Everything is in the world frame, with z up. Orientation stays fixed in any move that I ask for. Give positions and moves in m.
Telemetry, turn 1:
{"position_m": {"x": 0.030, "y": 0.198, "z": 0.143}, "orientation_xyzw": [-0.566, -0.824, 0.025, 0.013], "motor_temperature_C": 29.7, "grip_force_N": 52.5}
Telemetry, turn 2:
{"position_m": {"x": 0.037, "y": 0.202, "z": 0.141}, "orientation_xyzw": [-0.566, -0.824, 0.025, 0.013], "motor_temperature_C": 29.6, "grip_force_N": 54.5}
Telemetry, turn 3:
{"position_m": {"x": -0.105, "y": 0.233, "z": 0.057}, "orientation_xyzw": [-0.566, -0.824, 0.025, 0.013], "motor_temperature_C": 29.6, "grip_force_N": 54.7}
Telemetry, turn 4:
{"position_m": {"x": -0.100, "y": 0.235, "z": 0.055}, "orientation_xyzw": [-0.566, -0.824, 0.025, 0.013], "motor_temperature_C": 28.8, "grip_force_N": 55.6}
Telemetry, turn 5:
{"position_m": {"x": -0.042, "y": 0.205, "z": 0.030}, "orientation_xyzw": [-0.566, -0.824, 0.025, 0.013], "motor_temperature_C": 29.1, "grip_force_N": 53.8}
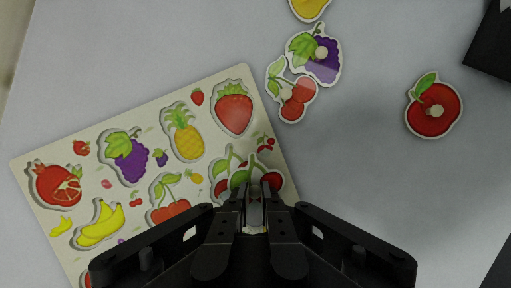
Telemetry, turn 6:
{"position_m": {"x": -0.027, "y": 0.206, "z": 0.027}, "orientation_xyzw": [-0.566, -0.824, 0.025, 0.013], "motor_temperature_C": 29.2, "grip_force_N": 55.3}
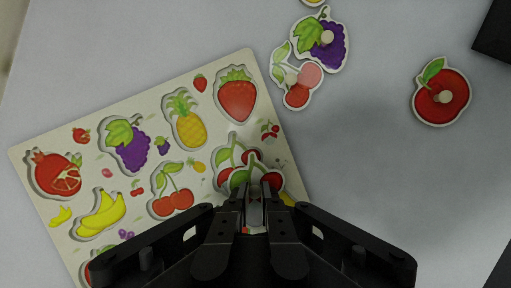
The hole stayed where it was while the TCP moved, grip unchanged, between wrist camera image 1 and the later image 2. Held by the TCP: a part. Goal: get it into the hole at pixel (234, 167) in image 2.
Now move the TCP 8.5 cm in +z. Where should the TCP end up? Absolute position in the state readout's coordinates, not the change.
{"x": -0.027, "y": 0.206, "z": 0.112}
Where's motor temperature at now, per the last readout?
29.2 C
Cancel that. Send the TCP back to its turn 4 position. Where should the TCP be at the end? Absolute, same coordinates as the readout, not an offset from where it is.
{"x": -0.100, "y": 0.235, "z": 0.055}
